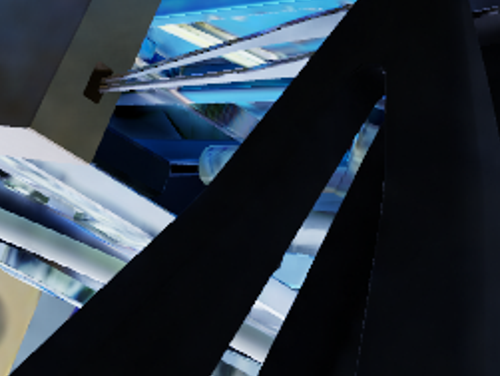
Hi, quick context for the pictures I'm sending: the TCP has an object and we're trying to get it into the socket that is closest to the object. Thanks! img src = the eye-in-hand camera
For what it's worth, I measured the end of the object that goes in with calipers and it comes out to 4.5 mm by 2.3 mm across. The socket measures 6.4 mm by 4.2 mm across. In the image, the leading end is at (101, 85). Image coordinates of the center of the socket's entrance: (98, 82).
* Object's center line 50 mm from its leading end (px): (318, 44)
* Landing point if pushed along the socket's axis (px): (88, 84)
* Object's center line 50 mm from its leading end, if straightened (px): (329, 95)
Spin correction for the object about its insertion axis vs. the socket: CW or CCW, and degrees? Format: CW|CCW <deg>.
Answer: CW 9
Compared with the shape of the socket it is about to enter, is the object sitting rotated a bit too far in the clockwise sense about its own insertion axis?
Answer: No
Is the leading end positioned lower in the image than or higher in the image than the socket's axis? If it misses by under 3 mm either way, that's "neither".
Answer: neither
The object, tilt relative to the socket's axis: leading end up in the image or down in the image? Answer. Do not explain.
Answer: Down
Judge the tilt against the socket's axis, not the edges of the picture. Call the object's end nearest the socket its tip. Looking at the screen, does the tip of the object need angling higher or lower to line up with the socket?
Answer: Higher
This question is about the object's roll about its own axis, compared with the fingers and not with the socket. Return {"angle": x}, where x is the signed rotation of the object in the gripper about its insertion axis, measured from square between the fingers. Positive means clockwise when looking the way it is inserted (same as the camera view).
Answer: {"angle": -15}
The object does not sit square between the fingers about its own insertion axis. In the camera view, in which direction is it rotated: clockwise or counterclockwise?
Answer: Counterclockwise
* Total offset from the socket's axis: 2.2 mm
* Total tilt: 8°
